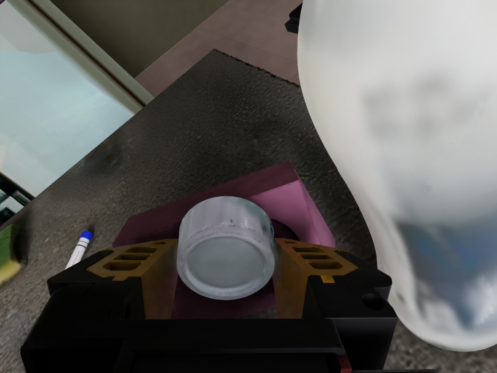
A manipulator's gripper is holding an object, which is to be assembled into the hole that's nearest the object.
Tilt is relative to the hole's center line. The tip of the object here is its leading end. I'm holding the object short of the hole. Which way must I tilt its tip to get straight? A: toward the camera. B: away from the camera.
B

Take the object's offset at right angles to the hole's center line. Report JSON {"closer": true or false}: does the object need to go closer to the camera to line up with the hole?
{"closer": false}

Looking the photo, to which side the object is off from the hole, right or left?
Left
